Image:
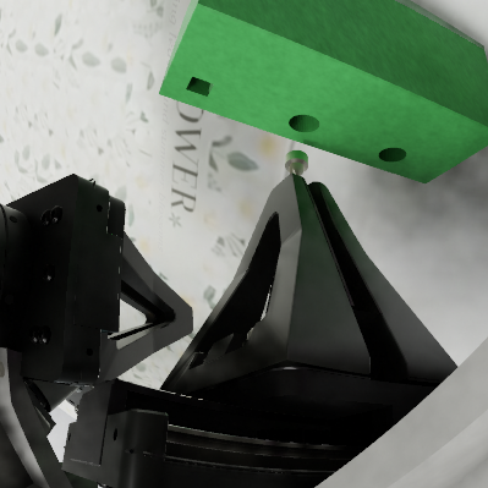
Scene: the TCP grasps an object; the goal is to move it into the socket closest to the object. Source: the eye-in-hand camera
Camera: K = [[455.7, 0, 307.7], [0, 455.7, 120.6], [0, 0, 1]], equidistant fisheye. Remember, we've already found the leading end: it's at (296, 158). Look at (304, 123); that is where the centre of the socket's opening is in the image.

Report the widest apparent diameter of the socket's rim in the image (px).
31 px
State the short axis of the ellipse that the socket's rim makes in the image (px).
17 px
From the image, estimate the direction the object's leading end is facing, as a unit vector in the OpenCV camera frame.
[-0.01, -0.67, 0.74]
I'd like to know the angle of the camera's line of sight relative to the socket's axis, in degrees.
55.5°
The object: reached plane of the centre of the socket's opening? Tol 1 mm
no
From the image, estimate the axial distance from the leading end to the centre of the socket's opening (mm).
8.9 mm
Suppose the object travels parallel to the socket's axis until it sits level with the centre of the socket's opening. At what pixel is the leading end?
(298, 137)
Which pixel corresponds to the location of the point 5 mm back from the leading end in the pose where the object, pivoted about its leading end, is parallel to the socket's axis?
(295, 170)
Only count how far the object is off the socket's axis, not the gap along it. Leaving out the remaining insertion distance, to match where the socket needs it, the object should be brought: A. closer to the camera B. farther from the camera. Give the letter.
A
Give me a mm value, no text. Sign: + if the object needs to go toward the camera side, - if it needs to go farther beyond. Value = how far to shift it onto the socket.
9.4
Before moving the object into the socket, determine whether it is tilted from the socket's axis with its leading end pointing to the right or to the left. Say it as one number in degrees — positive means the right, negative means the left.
-3.1
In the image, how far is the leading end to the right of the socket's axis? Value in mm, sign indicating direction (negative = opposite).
-1.7
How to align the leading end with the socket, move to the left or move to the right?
right
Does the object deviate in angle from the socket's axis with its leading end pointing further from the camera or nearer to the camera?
further
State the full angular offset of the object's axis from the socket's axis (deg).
13.3°
